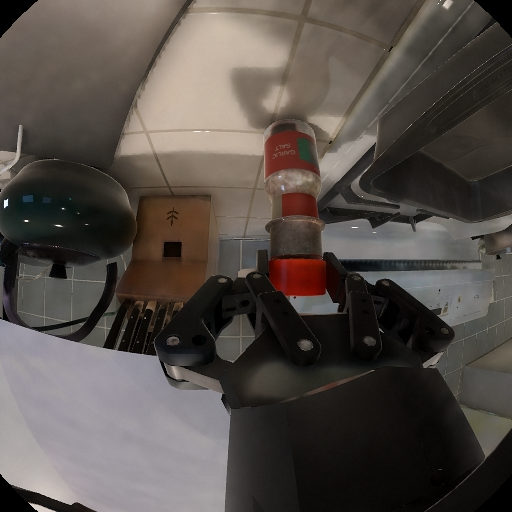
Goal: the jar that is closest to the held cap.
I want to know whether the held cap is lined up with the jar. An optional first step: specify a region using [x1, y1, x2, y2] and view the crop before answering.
[240, 220, 340, 320]
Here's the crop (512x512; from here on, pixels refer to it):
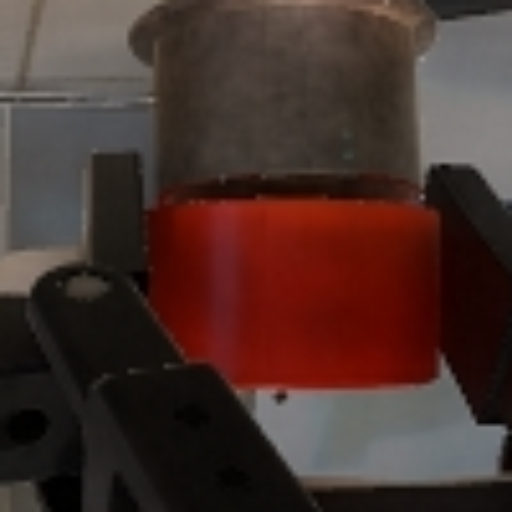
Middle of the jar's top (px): (290, 198)
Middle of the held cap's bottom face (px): (287, 214)
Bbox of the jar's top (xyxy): [155, 172, 424, 219]
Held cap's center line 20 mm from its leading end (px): (287, 357)
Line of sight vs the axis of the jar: 80.1 degrees
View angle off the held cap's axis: 84.7 degrees
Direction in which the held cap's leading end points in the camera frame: [0.02, -0.99, 0.12]
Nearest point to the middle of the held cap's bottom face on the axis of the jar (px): (290, 211)
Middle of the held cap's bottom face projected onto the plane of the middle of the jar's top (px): (287, 200)
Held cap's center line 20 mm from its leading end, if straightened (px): (291, 356)
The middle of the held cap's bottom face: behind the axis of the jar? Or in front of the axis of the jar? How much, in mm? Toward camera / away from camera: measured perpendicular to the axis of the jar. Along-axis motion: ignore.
Unclear from this view: probably between 13.0 mm in front and 5.0 mm behind. I'd look again from closer, or from another side.
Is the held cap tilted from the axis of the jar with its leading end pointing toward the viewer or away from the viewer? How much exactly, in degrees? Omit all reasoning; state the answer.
Toward, 3.8 degrees
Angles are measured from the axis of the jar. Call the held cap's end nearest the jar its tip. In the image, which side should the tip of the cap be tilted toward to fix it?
Left
